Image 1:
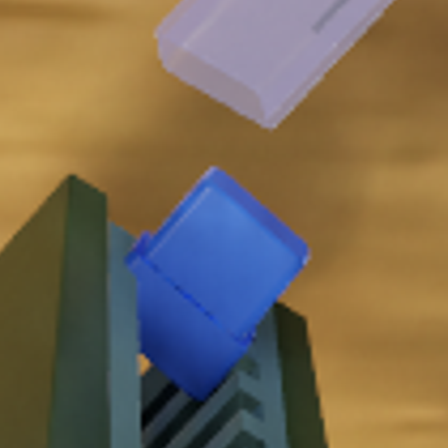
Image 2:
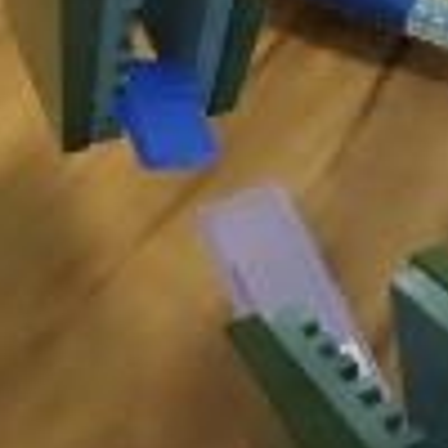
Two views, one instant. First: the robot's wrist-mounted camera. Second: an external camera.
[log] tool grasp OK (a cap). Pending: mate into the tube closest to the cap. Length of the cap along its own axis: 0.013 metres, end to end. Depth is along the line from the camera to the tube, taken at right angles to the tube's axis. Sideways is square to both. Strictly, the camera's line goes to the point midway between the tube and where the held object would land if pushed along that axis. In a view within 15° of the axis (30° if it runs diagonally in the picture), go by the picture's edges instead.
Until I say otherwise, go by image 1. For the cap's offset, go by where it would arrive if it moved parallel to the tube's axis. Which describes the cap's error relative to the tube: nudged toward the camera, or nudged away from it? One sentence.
It's nudged toward the camera.

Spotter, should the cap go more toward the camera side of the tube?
No

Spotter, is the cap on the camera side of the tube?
Yes

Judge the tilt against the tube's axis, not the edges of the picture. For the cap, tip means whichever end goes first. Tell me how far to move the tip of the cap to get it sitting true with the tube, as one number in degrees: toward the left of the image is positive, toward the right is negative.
-3°

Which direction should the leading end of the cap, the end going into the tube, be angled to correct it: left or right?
right

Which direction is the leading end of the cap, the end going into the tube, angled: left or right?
left

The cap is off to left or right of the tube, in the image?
Right

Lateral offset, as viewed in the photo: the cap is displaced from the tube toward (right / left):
Right

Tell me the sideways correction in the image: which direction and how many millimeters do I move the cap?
Left, 8.7 mm

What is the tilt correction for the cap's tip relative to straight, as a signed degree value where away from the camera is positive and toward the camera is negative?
-5°

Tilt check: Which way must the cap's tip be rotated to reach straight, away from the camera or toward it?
The tip must be rotated 5° toward the camera.

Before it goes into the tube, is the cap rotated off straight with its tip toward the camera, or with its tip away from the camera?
It's rotated with its tip away from the camera.
